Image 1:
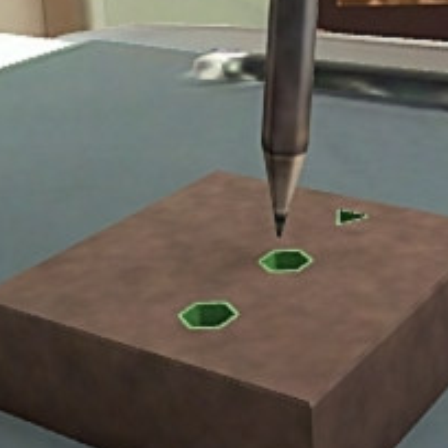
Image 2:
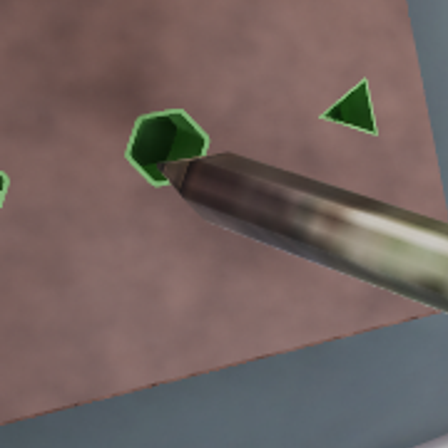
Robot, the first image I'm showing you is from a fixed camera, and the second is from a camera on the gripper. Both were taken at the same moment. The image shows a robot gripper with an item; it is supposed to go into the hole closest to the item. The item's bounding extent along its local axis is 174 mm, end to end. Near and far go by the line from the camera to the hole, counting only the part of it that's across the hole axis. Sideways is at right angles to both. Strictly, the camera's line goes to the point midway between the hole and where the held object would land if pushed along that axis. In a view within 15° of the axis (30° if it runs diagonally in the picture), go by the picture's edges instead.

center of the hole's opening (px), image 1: (285, 260)
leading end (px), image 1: (279, 236)
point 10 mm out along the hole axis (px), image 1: (282, 201)
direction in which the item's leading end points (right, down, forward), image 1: [-0.07, 0.99, 0.14]
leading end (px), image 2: (158, 165)
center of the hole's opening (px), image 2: (167, 147)
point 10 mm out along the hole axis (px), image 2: (193, 159)
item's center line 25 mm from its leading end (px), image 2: (262, 202)
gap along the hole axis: 5 mm
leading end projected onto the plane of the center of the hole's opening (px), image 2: (145, 158)
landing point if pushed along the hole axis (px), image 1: (280, 267)
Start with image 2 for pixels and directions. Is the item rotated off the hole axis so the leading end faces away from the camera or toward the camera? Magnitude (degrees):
7 deg toward
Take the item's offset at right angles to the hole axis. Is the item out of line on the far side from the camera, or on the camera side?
On the camera side, 1 mm.
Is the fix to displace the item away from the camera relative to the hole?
Yes
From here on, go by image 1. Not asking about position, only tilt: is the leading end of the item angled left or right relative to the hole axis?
left
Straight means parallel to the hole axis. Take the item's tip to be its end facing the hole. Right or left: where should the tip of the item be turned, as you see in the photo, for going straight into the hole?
right
